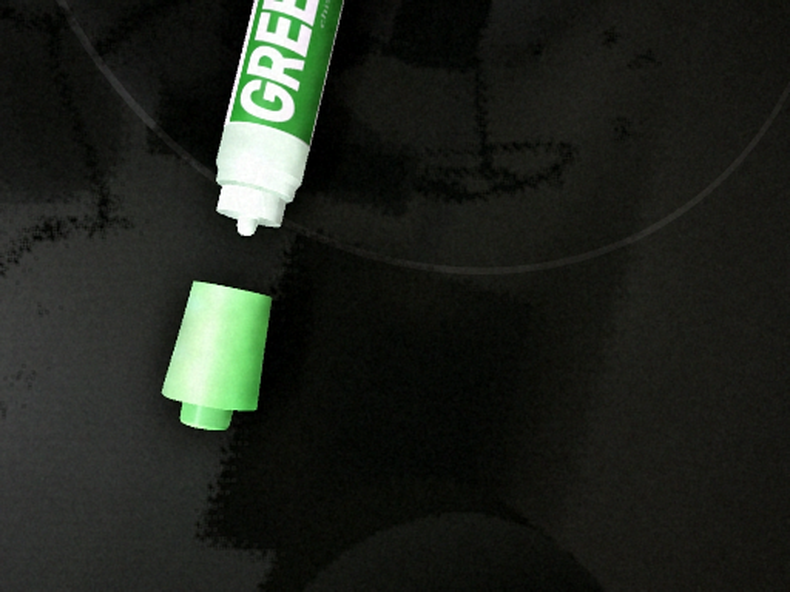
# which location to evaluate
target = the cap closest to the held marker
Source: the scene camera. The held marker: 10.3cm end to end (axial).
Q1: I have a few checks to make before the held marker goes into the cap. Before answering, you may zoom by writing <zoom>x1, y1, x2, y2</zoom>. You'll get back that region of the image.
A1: <zoom>50, 0, 440, 390</zoom>
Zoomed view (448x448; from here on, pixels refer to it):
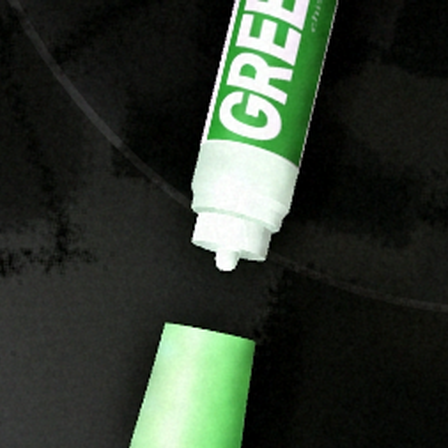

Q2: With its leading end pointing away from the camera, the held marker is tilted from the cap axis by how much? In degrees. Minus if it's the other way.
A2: 0
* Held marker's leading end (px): (224, 270)
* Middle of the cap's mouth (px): (211, 332)
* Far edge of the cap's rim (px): (210, 333)
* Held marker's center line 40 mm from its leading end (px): (273, 59)
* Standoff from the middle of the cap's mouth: 11.5 mm
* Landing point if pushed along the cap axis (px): (210, 332)
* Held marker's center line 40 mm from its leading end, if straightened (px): (269, 59)
